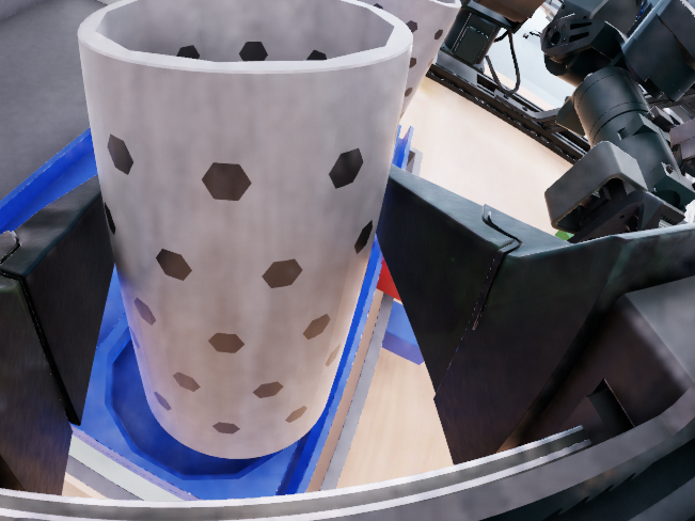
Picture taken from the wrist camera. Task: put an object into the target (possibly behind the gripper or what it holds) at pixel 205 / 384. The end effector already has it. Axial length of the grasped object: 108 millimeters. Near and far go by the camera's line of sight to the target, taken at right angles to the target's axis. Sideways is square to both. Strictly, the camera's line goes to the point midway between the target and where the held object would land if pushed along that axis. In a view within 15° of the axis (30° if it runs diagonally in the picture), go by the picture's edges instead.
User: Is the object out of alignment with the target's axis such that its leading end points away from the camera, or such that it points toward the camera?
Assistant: Toward

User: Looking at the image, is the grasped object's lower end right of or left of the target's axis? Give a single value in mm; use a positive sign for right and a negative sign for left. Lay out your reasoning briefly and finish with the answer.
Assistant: Leading end at (237, 375), target at (205, 384)
Gap along the axis ≈ 13.5 mm
Pushed straight in, it lands at (226, 389)
Its miss has a component of 20.6 px right
Scale that way ≈ 2.97 px/mm
Offset = 20.6 / 2.97 = 6.9 mm
Final answer: +6.9

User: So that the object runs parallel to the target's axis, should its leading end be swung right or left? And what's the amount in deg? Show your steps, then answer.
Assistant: Leading end at (237, 375)
50 mm back along its center line: (240, 261)
If it were straight, that would be at (294, 293)
The difference has a component of 63.1 px left
At about 4.27 px/mm, that's 63.1 / 4.27 = 14.8 mm
Its upper end leans asin(14.8 / 50) = 17° that way, so its leading end points right
Final answer: Left, 17 deg

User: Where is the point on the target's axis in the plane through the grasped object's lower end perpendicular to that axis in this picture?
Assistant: (214, 369)

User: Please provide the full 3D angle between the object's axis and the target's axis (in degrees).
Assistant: 17 deg
